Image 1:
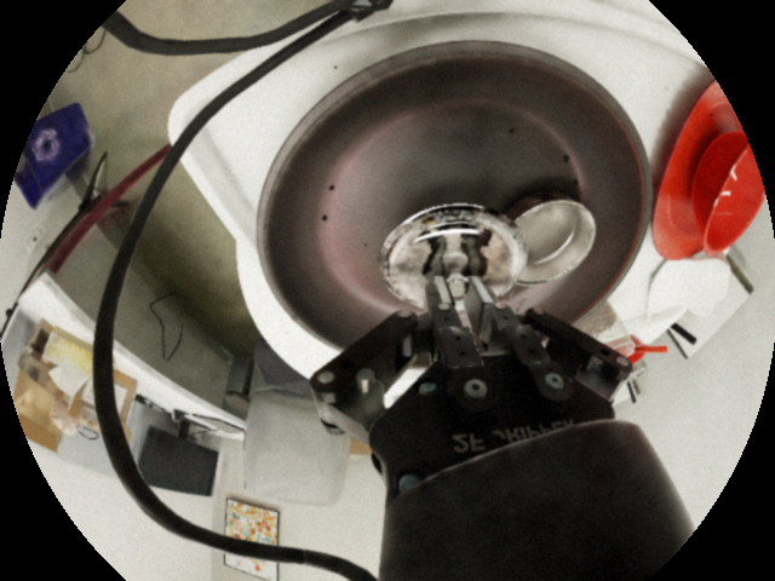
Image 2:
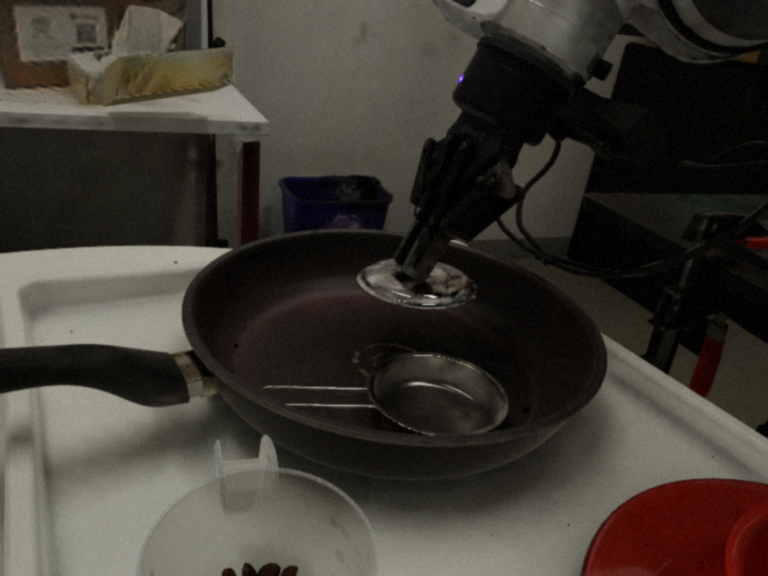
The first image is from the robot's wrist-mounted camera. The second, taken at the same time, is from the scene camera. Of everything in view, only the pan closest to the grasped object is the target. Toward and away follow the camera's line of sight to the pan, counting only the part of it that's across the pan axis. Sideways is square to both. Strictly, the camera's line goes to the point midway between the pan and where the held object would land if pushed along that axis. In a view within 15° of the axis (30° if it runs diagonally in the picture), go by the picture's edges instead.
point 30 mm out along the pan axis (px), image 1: (487, 318)
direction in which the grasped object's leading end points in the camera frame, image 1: [0.07, -0.78, 0.63]
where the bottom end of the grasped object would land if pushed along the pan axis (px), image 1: (452, 261)

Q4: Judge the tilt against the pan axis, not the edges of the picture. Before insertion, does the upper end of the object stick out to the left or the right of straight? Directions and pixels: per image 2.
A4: left

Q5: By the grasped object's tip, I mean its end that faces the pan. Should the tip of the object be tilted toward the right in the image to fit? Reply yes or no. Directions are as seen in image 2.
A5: no
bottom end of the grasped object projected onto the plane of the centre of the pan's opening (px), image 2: (416, 288)
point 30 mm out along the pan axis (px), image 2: (402, 267)
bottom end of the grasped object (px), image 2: (417, 283)
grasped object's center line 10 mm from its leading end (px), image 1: (455, 278)

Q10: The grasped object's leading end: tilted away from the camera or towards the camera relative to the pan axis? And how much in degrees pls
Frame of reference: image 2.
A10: 4° towards

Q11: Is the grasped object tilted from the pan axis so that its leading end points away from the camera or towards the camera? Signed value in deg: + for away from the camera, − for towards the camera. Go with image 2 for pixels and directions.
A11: -4
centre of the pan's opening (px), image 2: (397, 303)
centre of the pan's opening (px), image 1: (478, 284)

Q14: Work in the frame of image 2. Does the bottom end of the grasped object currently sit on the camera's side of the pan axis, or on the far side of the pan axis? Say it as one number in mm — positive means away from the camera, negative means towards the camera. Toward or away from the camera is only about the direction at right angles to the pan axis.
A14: 29.9

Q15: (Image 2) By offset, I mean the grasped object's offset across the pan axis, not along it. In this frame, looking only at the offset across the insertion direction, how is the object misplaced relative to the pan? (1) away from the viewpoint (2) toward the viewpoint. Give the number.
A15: 1
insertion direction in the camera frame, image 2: [-0.12, 0.89, 0.44]
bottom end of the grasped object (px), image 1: (454, 266)

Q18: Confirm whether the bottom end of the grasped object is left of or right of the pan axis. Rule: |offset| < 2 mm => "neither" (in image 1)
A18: left
